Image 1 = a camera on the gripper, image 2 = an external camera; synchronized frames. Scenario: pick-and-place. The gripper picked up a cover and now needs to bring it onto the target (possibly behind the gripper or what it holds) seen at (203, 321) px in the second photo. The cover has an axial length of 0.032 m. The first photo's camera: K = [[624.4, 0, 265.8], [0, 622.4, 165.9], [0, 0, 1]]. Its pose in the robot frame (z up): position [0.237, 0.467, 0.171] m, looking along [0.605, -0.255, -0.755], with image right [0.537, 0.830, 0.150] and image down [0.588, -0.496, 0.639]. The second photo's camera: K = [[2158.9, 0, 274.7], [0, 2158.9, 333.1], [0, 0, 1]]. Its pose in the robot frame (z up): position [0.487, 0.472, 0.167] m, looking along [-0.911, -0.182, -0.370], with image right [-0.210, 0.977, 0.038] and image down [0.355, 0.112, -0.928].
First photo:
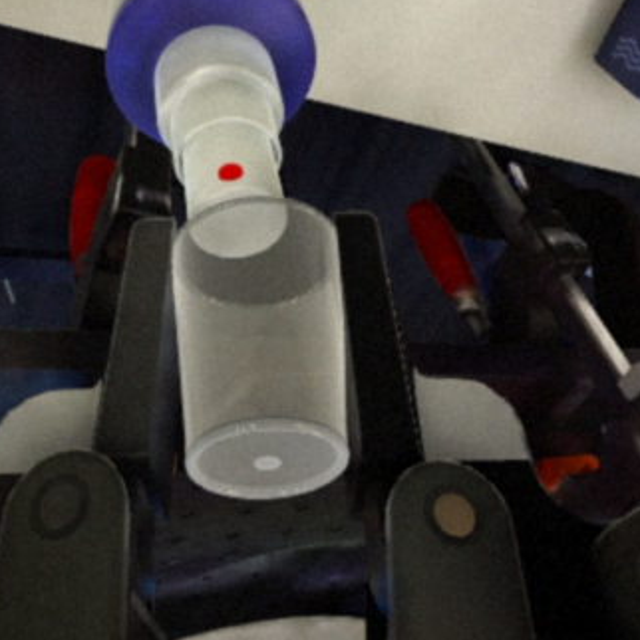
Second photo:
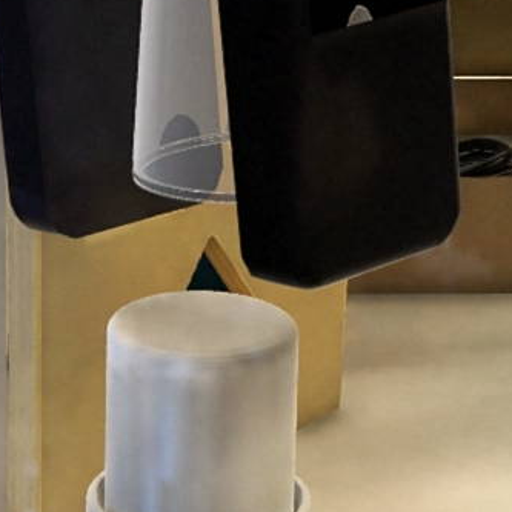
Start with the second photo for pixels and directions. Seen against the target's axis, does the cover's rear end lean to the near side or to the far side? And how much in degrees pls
far side, 4°

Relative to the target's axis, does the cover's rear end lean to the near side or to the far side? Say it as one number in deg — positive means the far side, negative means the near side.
4

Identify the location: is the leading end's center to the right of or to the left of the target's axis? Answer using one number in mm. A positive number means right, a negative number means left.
6.0

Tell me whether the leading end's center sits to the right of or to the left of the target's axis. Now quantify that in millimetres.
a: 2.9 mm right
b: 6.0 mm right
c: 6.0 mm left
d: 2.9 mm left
b

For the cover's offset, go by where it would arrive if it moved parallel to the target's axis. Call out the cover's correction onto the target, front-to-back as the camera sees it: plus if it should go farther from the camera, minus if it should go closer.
-4.1 mm

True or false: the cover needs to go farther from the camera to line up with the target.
False

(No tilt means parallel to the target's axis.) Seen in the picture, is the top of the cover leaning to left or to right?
left

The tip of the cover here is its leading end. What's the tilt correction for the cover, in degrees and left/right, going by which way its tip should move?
5° left

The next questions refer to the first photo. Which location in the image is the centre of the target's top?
[239, 226]

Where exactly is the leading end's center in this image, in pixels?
[257, 256]

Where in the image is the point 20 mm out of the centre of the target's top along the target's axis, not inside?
[254, 319]

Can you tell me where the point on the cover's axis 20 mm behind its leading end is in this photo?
[263, 375]

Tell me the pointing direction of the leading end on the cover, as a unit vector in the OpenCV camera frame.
[-0.05, -0.66, 0.75]

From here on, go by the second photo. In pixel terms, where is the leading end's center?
[274, 169]

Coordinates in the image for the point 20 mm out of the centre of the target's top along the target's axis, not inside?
[208, 111]

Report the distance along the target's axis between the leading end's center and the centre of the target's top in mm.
13.6 mm

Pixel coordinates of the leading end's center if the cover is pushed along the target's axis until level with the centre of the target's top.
[268, 307]

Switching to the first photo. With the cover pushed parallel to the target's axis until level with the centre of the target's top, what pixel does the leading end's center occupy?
[245, 195]
